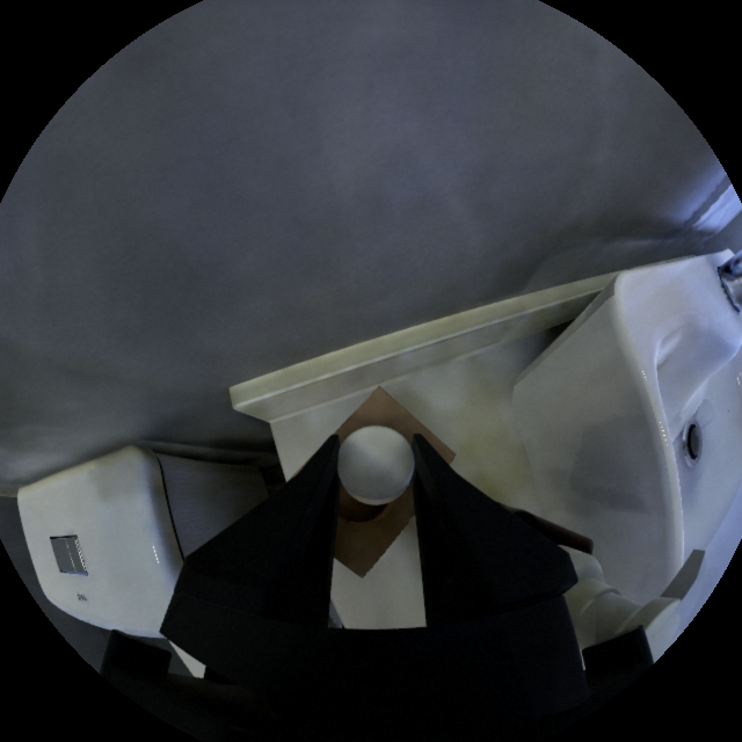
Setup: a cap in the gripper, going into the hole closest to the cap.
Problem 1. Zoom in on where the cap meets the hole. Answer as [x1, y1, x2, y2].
[300, 410, 460, 570]
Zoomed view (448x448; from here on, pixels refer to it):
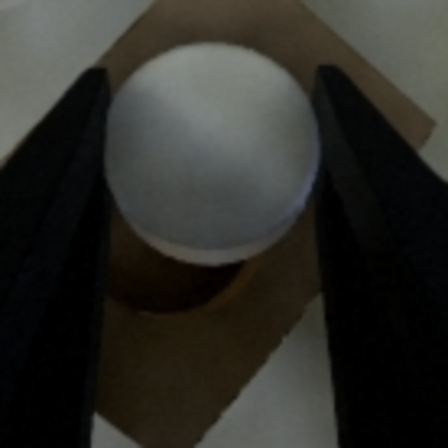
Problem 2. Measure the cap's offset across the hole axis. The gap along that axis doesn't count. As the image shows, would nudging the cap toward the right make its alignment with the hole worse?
Yes
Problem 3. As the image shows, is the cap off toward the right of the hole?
Yes
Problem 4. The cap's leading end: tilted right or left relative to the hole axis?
right
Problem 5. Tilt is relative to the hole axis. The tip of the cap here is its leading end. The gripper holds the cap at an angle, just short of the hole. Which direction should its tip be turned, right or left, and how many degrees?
Left, 15.4 degrees
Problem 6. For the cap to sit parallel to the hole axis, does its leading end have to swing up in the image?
yes
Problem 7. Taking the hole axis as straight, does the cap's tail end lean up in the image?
yes
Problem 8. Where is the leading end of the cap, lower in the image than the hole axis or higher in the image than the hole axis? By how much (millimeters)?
higher, 8.1 mm
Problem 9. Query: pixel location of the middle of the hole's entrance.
[174, 221]
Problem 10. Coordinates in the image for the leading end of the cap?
[211, 167]
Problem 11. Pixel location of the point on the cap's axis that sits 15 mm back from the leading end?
[210, 140]
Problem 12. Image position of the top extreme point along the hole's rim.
[175, 124]
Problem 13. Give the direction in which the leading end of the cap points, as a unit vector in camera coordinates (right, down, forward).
[0.02, 0.57, 0.82]
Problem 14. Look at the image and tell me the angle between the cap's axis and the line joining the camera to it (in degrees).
14.3°
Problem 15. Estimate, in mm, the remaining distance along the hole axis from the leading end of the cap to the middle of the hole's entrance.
Can't tell exactly from nearly end-on: roughly 11 to 25 mm. A side view would settle it.
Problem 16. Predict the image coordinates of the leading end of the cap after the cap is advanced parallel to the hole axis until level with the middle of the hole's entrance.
[184, 176]
